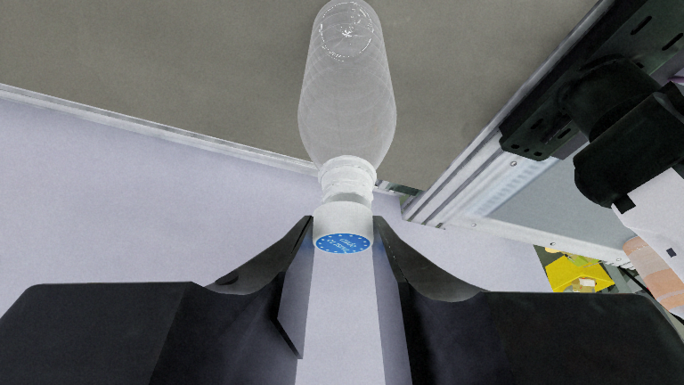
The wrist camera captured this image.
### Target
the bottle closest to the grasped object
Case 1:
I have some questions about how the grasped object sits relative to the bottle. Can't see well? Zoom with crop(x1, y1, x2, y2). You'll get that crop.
crop(290, 160, 390, 260)
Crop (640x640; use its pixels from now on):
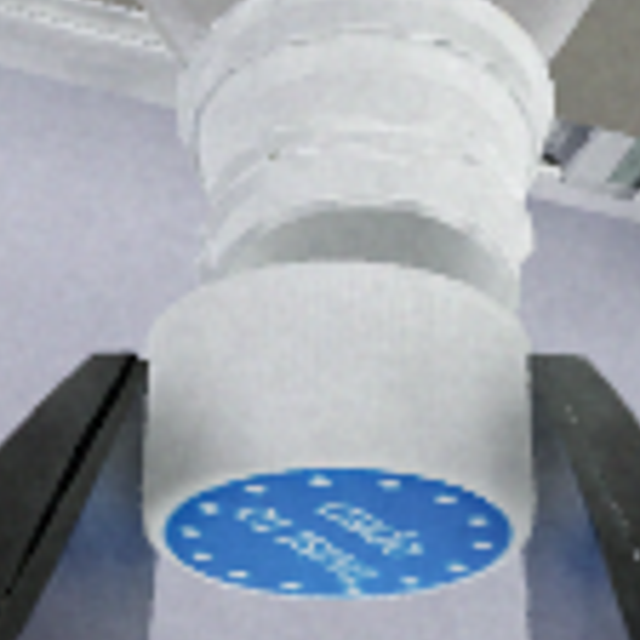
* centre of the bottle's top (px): (364, 297)
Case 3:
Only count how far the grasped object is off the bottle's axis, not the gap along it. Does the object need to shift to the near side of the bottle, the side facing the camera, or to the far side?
near
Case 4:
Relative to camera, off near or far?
Far
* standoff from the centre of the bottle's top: 4 mm
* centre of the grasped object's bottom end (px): (338, 354)
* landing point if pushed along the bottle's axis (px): (338, 317)
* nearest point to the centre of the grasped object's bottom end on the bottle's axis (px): (364, 334)
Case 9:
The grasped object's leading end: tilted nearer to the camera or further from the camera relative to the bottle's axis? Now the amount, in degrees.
8 degrees nearer
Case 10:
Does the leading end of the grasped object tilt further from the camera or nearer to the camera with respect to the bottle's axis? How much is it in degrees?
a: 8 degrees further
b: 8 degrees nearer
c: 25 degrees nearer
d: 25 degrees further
b
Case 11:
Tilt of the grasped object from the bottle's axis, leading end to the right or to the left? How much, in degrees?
1 degree left
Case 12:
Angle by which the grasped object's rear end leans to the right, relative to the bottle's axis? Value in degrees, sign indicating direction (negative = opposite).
1
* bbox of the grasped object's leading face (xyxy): [147, 260, 530, 433]
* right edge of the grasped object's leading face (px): (529, 354)
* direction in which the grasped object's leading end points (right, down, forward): [0.01, -0.85, 0.52]
